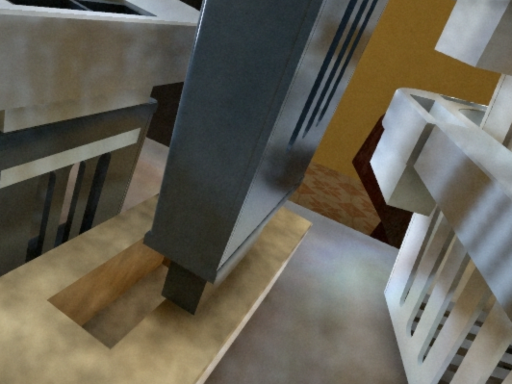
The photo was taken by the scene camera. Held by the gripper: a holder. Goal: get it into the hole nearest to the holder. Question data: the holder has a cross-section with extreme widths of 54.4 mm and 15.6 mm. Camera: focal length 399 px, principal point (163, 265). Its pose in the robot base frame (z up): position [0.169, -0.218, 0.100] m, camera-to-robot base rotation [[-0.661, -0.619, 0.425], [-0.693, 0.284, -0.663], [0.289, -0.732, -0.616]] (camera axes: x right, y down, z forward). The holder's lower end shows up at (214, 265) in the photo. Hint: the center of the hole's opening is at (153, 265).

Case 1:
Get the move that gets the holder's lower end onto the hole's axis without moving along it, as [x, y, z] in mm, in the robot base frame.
[8.6, 13.7, 0.0]
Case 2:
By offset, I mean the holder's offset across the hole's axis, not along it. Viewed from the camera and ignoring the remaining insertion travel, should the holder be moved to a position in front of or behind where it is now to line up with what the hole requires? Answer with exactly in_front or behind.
in_front
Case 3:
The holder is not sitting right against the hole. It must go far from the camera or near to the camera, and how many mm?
Near to the camera, by 8 mm.
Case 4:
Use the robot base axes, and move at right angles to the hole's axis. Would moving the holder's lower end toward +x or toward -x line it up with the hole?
+x
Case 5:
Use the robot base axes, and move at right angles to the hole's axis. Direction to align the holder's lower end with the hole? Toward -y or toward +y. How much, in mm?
+y, 14 mm
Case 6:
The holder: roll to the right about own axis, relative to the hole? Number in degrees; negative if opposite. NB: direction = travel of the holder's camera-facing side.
0.8
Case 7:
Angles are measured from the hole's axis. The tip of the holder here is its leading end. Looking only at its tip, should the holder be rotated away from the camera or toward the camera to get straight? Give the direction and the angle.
Toward the camera, 2.8°
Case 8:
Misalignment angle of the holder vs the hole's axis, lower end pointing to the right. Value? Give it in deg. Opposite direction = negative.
4.6
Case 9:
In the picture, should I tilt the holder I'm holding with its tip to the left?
Yes
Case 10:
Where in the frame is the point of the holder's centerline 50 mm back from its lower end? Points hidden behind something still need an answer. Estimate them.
(293, 61)
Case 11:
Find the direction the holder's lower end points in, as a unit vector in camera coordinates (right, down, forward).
[-0.20, 0.73, 0.65]
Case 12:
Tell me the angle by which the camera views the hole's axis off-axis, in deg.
51.4°
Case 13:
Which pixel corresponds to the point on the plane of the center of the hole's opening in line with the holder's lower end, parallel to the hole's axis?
(211, 271)
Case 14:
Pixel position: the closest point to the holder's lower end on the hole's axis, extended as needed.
(156, 259)
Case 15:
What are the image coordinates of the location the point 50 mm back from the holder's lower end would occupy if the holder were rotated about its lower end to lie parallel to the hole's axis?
(314, 66)
